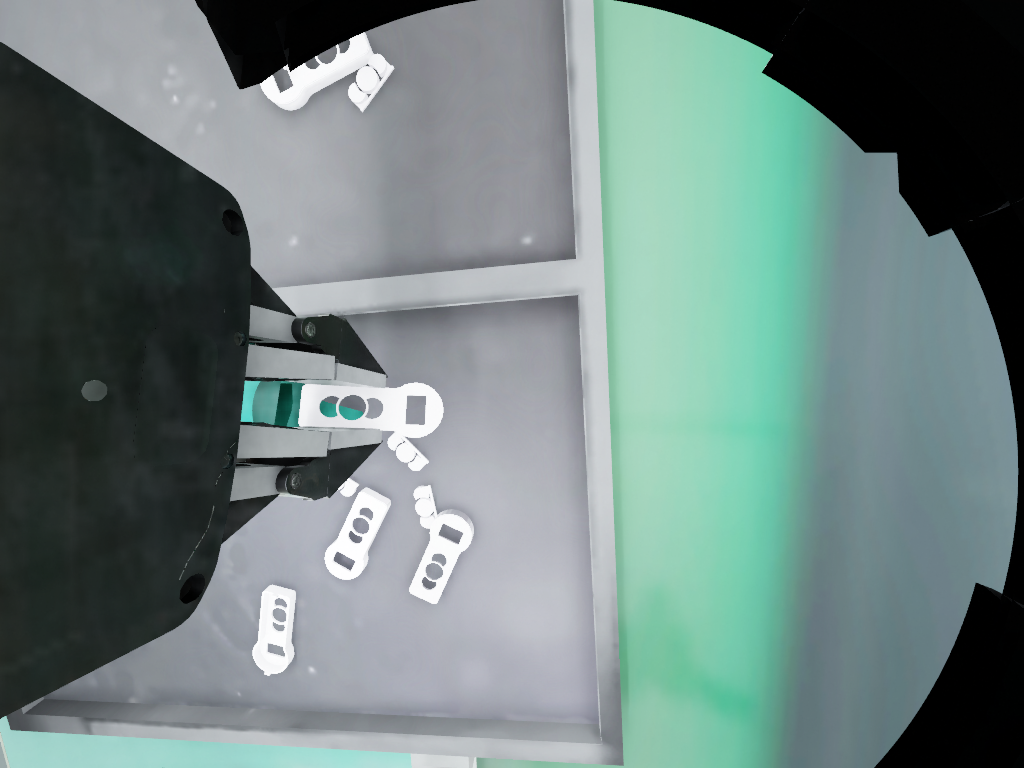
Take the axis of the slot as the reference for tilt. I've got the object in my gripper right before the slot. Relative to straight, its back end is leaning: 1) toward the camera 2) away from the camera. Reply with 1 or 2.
2

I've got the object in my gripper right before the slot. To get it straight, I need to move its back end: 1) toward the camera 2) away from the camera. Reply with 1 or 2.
1

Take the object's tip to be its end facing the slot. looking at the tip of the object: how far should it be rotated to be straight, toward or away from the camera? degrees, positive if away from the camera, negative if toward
+22°

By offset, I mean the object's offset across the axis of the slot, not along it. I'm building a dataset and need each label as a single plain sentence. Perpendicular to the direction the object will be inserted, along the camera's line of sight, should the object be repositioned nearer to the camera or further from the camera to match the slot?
It should be repositioned nearer to the camera.

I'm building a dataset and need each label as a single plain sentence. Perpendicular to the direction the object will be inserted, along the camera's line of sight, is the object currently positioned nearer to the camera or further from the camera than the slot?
It is positioned further from the camera.
